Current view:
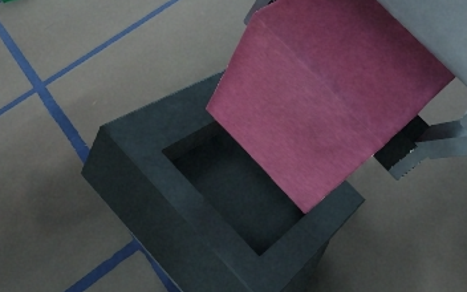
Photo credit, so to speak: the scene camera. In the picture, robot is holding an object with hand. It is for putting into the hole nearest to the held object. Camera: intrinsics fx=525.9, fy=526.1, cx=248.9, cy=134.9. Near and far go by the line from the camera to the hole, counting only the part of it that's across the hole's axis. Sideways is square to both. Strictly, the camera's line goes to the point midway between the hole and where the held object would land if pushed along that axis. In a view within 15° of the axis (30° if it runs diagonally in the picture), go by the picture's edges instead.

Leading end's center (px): (299, 126)
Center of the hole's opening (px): (251, 172)
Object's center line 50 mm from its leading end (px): (356, 53)
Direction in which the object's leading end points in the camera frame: [-0.32, 0.49, 0.81]
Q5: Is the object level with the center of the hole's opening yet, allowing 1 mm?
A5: No
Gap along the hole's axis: 34.5 mm
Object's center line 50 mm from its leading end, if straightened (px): (369, 41)
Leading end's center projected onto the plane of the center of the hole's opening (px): (261, 171)
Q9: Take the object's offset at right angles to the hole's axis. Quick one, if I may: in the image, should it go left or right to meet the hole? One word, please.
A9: left
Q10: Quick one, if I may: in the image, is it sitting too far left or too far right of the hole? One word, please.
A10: right
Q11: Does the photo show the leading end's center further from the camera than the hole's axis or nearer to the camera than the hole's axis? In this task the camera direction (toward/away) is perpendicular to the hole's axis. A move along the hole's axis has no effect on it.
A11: Further
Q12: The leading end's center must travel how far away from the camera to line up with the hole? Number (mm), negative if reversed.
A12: -4.5
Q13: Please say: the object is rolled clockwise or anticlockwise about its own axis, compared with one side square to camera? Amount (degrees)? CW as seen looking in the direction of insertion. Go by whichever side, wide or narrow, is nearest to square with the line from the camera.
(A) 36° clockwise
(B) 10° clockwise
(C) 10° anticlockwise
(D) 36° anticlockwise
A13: B
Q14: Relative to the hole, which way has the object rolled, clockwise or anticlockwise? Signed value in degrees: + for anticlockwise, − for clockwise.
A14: 0
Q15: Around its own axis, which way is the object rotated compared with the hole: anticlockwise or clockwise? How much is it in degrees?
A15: 0°
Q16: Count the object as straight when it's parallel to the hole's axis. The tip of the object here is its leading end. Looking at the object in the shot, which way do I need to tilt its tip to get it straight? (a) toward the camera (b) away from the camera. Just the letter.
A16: a
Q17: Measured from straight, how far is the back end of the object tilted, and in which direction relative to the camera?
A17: 13°, toward the camera
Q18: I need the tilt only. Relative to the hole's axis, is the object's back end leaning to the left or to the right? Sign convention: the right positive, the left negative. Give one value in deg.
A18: -1
